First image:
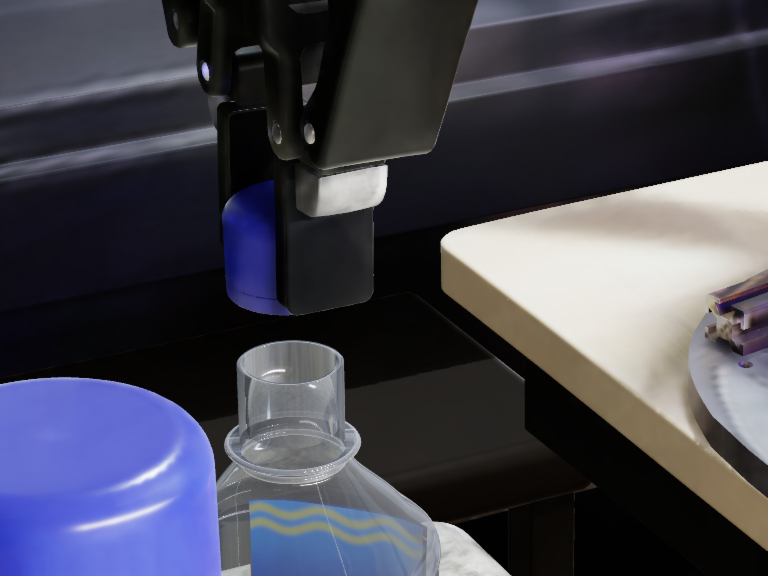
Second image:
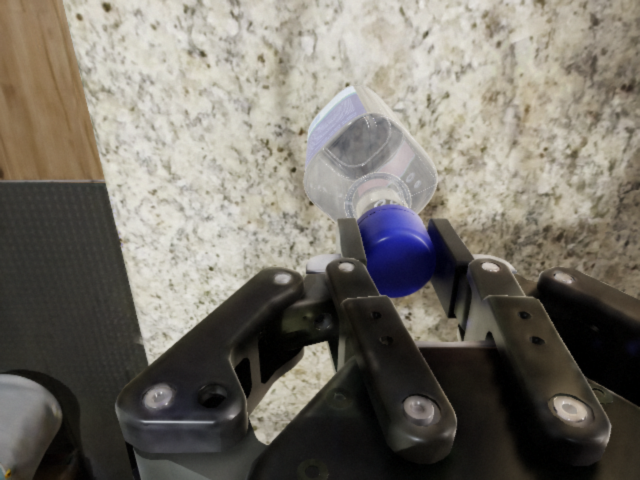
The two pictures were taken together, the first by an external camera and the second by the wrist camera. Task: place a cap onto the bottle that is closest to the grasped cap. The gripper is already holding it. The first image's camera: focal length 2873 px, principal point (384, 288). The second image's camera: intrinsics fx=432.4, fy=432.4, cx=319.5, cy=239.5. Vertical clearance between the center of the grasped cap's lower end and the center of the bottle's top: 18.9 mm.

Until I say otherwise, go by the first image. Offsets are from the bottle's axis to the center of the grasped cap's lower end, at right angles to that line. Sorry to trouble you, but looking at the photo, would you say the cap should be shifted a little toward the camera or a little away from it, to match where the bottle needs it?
toward
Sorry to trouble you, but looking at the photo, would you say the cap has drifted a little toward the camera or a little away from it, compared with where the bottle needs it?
away
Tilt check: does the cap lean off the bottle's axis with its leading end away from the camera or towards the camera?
away
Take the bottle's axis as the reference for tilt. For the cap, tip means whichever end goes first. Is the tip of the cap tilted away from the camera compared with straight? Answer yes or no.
yes
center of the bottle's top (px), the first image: (290, 363)
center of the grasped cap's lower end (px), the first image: (292, 286)
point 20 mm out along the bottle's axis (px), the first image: (288, 285)
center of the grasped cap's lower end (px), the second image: (387, 238)
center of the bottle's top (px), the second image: (383, 222)
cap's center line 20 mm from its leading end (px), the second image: (395, 265)
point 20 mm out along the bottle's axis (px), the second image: (390, 242)
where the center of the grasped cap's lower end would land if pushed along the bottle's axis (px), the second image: (381, 219)
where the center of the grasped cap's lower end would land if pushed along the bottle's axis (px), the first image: (294, 360)
